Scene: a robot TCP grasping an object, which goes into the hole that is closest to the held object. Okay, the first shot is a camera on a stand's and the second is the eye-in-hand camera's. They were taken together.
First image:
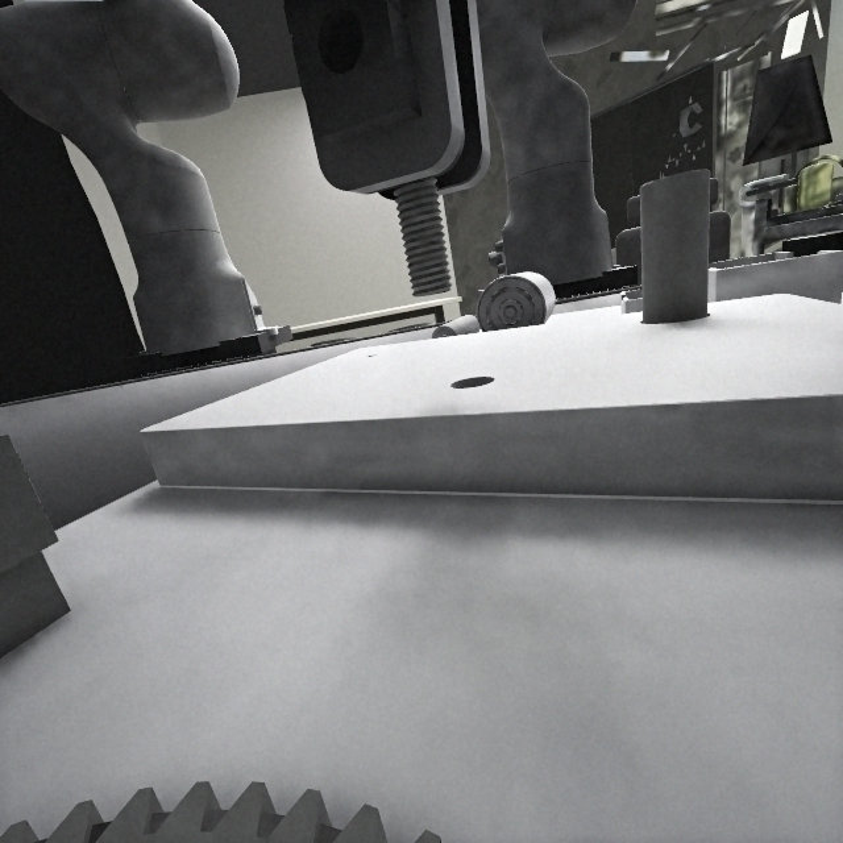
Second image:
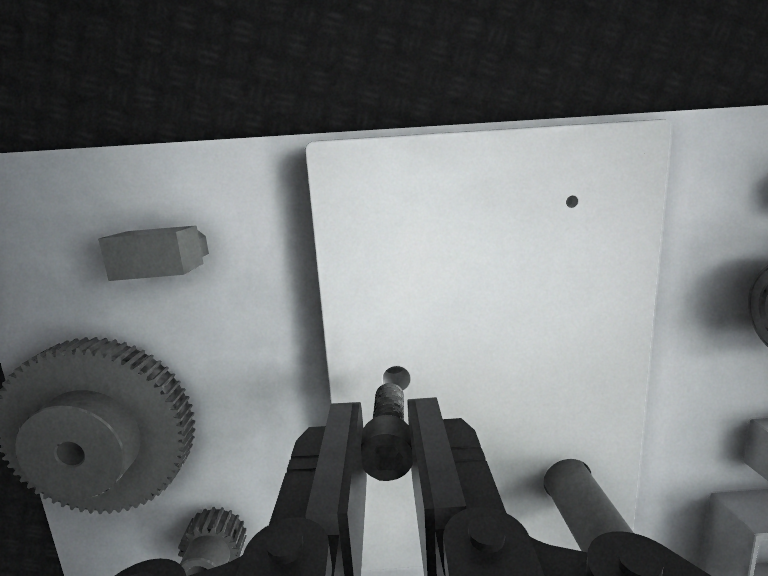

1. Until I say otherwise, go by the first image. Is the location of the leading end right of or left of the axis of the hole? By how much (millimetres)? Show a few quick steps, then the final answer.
Leading end at [432, 293], hole at [472, 382]
Gap along the axis ≈ 18.5 mm
Pushed straight in, it lands at [447, 387]
Its miss has a component of 24.8 px left
Scale that way ≈ 4.94 px/mm
Offset = 24.8 / 4.94 = 5.0 mm
Final answer: left, 5.0 mm
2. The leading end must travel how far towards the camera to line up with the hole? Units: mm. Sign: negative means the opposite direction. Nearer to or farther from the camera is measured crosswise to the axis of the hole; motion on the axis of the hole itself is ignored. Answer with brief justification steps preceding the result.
The first image: leading end at [432, 293], hole at [472, 382]
The second image: leading end at [389, 395], hole at [396, 379]
Let g be the gap along the axis, d the offset away from the first image's camera, and s the offset to the right in the first image
s ≈ -5.0 mm
In the first image it looks 17.8 mm out along the axis: 0.98 g + 0.22 d + 0.01 s = 17.8
In the second image it looks -2.5 mm across the axis (right is positive): 0.97 d + 0.26 s = -2.5
Solving: g = 18.5 mm, d = -1.2 mm
Final answer: -1.2
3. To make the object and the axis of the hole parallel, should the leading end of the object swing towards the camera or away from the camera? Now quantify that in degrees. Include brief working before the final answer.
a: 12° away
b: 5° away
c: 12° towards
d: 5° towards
Leading end at [432, 293]
10 mm back along its center line: [423, 236]
If it were straight, that would be at [423, 237]
The difference has a component of 0.5 px towards the camera
At about 0.64 px/mm, that's 0.5 / 0.64 = 0.8 mm
Its tail end leans asin(0.8 / 10) = 5° that way, so its leading end points away from the camera
Final answer: d
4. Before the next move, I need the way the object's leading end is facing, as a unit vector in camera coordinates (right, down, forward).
[0.18, 0.92, 0.36]
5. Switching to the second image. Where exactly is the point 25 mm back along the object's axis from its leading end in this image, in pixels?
[386, 450]
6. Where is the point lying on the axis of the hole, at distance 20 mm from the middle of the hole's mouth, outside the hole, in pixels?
[400, 411]
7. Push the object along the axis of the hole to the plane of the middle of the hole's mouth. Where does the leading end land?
[386, 367]
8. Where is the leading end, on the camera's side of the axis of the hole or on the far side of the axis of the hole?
camera's side
